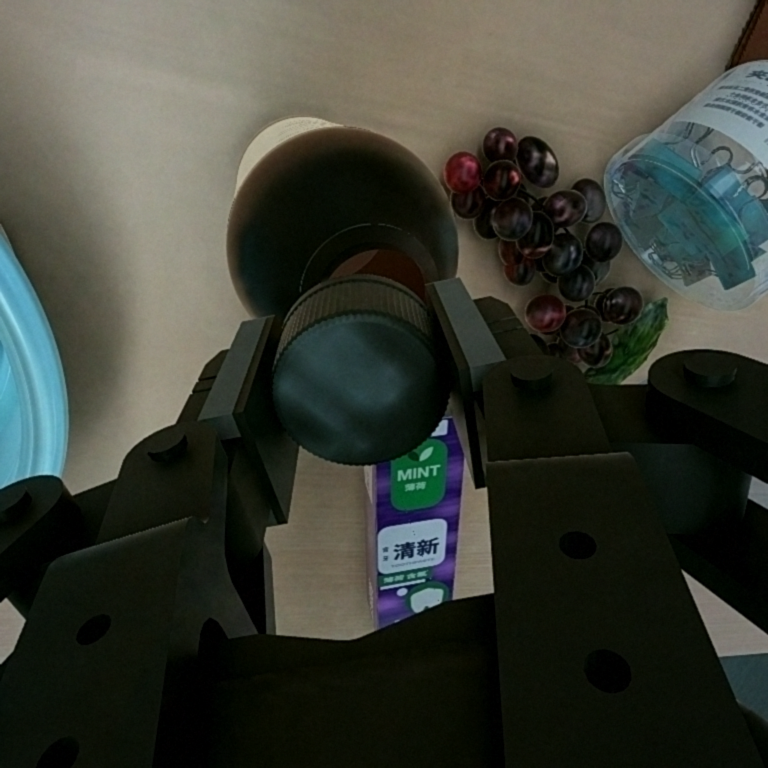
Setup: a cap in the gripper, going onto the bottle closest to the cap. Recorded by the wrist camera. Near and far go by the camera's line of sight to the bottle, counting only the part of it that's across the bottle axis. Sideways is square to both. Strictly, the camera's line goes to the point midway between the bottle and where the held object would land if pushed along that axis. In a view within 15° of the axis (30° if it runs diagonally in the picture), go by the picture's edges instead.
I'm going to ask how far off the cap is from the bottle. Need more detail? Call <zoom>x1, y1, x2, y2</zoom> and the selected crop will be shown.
<zoom>140, 90, 510, 460</zoom>
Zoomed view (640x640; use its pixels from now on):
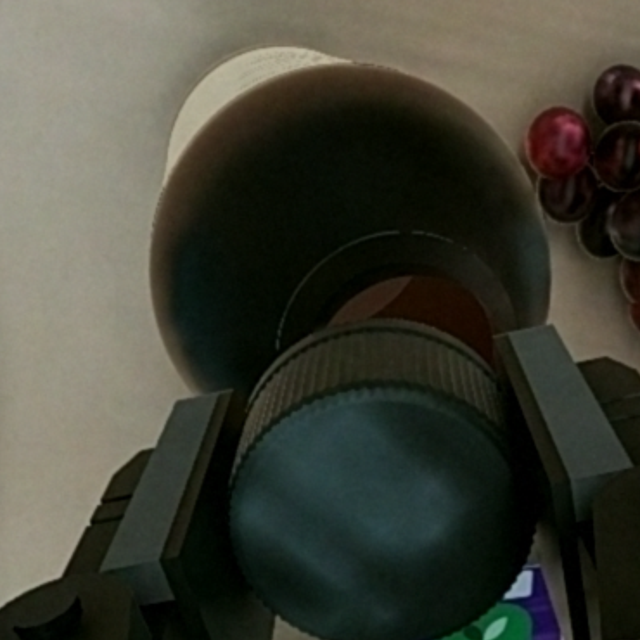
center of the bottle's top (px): [401, 358]
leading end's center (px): [381, 451]
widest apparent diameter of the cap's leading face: 276 px
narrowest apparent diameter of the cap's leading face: 249 px
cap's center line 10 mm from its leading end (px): [381, 494]
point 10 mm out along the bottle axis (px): [417, 385]
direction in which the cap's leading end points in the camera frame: [-0.05, -0.49, 0.87]
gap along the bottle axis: 20.7 mm
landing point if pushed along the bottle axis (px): [352, 386]
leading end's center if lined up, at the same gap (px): [438, 418]
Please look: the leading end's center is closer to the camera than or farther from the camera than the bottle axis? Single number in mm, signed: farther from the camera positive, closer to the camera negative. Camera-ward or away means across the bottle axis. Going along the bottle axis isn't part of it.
+0.3
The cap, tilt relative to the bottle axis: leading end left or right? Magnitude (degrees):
9.5° right
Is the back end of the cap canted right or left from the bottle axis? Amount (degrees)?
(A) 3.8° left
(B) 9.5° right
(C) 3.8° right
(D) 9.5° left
D
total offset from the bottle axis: 7.4 mm
